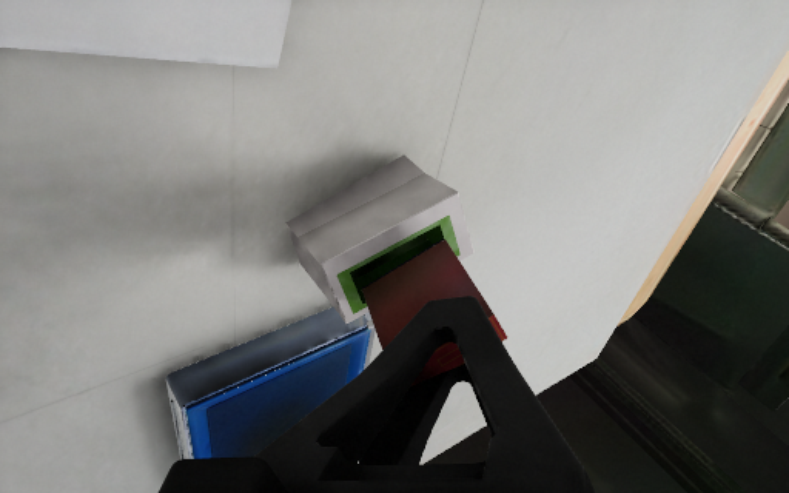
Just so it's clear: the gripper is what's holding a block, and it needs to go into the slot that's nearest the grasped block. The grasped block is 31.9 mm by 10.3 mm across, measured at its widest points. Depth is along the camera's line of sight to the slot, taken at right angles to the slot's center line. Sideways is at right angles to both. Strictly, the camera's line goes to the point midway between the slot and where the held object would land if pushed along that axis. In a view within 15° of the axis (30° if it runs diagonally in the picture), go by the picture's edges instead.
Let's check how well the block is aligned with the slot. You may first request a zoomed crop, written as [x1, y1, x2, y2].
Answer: [310, 210, 550, 450]
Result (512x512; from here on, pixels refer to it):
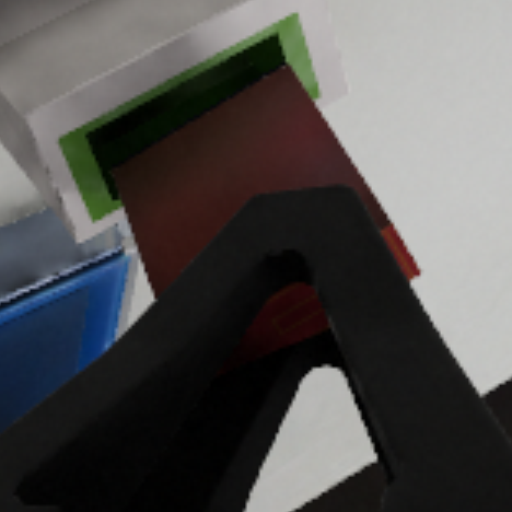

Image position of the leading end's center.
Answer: x=212, y=135

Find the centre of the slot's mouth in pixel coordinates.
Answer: x=195, y=116

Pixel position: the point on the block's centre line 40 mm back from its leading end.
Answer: x=292, y=299

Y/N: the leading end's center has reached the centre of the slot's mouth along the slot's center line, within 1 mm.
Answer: No

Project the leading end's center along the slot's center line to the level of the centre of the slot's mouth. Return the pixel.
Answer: x=191, y=116

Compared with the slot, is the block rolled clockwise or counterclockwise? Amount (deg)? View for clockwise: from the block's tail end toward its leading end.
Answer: Counterclockwise, 12.2°

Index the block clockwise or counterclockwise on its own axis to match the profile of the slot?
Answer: Clockwise

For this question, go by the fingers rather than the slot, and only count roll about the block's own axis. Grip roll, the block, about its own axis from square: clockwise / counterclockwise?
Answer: Counterclockwise

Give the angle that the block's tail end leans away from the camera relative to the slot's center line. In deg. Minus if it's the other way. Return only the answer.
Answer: -3.7

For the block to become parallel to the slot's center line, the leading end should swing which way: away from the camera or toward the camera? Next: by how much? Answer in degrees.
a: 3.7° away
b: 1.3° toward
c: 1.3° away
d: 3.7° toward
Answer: d

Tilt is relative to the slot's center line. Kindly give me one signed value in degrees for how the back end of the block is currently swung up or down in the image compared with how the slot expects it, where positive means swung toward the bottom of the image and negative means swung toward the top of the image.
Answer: +12.5°

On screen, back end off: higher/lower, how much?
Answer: Lower, 12.5°
